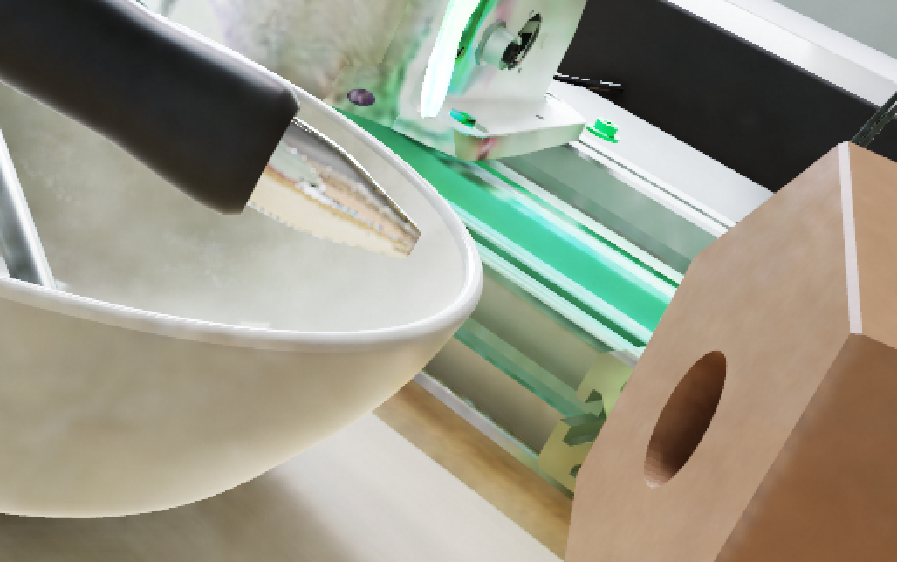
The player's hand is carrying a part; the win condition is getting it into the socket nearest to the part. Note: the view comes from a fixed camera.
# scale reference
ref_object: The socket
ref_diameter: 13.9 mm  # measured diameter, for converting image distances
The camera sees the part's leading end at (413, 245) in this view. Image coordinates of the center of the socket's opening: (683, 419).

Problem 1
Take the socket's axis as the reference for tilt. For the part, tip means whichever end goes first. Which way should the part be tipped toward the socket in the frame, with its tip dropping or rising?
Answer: rising
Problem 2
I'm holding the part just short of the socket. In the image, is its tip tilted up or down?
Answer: Down
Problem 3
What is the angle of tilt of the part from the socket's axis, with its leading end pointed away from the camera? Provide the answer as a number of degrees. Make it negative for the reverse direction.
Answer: 1
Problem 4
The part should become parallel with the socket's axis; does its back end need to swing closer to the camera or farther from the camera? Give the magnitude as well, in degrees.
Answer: 1° farther
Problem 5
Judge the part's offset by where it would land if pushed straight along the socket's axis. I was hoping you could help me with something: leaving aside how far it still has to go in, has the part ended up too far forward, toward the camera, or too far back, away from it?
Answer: forward
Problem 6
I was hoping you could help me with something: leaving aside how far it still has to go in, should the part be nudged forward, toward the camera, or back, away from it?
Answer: back
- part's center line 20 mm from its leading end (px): (208, 124)
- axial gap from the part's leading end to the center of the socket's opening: 30.6 mm
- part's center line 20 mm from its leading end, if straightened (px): (196, 151)
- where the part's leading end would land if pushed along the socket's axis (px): (738, 386)
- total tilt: 7°
